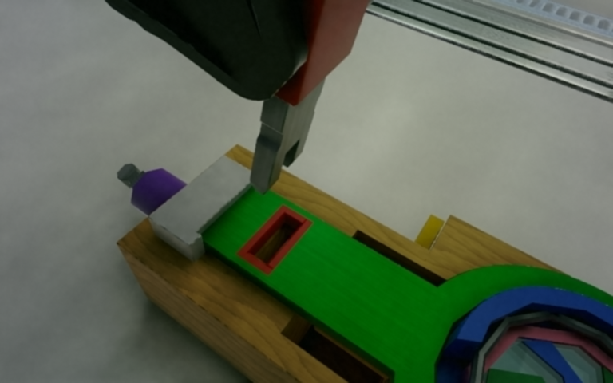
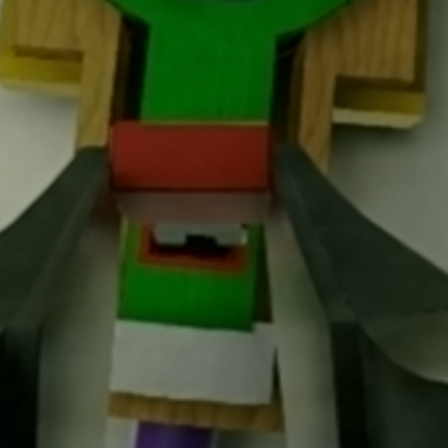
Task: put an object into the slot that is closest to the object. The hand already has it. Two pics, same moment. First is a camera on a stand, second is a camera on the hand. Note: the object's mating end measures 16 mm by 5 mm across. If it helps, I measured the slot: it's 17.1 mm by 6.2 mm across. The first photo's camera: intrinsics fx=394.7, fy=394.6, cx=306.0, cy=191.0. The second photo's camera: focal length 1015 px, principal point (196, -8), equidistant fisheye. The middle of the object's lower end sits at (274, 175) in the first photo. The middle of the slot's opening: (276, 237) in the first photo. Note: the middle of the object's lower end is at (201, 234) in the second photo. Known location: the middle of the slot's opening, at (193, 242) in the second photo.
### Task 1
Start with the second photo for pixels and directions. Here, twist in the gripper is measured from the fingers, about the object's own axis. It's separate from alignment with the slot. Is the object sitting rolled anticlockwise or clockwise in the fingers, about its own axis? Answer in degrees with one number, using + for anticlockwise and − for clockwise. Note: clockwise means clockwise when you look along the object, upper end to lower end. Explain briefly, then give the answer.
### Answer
Across its lower end, its midline runs from (162, 234) to (241, 234)
Square in the fingers, that would run from (162, 235) to (241, 234)
So it's rolled about 1° clockwise
Answer: -1
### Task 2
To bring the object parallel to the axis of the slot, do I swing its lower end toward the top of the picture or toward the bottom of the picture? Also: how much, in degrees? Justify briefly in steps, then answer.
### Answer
Lower end at (201, 234)
50 mm back along its center line: (191, 159)
If it were straight, that would be at (204, 219)
The difference has a component of 60.4 px toward the top of the picture
At about 7.35 px/mm, that's 60.4 / 7.35 = 8.2 mm
Its upper end leans asin(8.2 / 50) = 9° that way, so its lower end points toward the bottom of the picture
Answer: 9° up
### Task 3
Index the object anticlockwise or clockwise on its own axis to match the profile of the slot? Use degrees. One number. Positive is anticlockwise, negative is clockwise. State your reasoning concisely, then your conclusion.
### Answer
Across its lower end, its midline runs from (162, 234) to (241, 234)
Matched to the slot, that would run from (162, 231) to (241, 238)
So it's rolled about 5° anticlockwise
Answer: -5
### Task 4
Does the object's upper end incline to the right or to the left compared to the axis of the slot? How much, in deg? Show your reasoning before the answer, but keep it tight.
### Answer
Lower end at (201, 234)
50 mm back along its center line: (191, 159)
If it were straight, that would be at (204, 219)
The difference has a component of 12.9 px to the left
At about 7.47 px/mm, that's 12.9 / 7.47 = 1.7 mm
Its upper end leans asin(1.7 / 50) = 2° that way, so its lower end points to the right
Answer: 2° left
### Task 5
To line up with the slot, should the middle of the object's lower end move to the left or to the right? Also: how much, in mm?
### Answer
1.6 mm left
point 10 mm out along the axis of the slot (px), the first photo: (276, 217)
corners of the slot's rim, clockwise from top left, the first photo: (284, 213), (301, 223), (266, 263), (249, 252)
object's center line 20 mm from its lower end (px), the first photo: (289, 114)
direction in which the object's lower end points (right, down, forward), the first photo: [-0.22, 0.59, 0.78]
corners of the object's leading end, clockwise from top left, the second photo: (162, 225), (241, 225), (241, 243), (162, 243)
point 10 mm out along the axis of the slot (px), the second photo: (193, 240)
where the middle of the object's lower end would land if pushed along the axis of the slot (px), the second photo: (200, 240)
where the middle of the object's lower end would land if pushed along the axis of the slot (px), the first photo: (274, 241)
